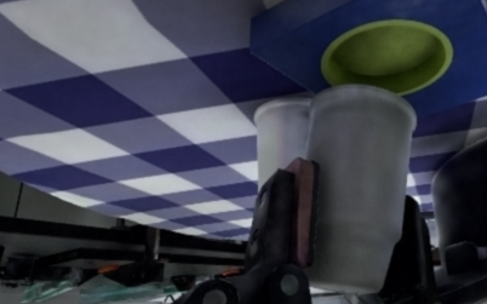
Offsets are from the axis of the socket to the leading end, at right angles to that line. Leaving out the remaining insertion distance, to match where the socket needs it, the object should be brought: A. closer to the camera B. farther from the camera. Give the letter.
A
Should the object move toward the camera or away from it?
toward
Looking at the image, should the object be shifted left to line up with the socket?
No
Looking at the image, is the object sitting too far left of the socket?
Yes
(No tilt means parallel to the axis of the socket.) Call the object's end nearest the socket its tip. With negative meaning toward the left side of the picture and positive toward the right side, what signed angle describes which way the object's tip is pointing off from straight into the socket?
+11°
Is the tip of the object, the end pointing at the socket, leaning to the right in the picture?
Yes
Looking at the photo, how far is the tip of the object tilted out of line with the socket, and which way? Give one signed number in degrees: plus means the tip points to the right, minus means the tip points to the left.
11°
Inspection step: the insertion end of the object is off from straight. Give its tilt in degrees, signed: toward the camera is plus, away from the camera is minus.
-6°
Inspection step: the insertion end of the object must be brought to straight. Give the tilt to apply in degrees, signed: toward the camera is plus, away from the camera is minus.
6°
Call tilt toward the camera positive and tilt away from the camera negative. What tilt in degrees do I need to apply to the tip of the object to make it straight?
+6°
